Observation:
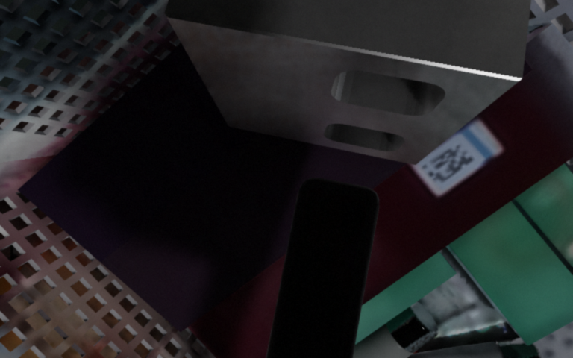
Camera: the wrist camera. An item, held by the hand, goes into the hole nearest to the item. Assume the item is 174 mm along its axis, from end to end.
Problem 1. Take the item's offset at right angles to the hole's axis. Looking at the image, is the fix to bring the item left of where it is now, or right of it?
The fix is to bring it right.

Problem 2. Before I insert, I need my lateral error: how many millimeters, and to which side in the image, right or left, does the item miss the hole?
4 mm, left

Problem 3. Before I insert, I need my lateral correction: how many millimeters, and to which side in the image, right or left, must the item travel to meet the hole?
4 mm, right

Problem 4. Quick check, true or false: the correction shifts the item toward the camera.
False

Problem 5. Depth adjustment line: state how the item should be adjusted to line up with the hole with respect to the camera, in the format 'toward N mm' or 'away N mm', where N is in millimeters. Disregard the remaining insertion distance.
away 4 mm
